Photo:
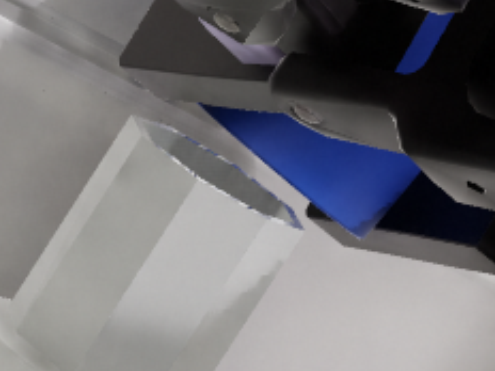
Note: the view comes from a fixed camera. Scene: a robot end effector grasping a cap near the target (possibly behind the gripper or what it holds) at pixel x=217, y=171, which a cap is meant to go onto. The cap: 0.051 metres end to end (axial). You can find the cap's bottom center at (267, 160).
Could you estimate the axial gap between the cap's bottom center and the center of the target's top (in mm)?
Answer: 3.3
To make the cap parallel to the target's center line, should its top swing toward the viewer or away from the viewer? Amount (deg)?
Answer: 6° toward
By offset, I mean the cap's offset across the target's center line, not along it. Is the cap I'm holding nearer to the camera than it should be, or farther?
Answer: It's farther than it should be.
